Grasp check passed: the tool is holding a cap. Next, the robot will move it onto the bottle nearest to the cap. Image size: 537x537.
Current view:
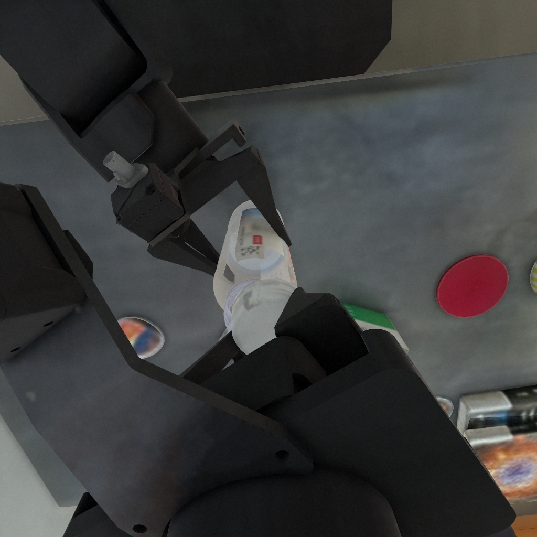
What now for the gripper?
Move the cap 8.9 mm left and 8.4 mm away from the camera. Then push it straight on.
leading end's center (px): (270, 310)
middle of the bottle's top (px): (254, 319)
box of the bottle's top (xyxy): [224, 293, 284, 344]
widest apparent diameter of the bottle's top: 60 px
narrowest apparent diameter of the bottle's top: 50 px
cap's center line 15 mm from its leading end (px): (271, 326)
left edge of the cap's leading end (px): (232, 311)
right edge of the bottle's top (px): (284, 319)
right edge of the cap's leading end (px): (307, 309)
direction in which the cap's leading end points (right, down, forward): [-0.02, -0.41, 0.91]
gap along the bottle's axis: 4.0 mm
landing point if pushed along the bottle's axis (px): (269, 306)
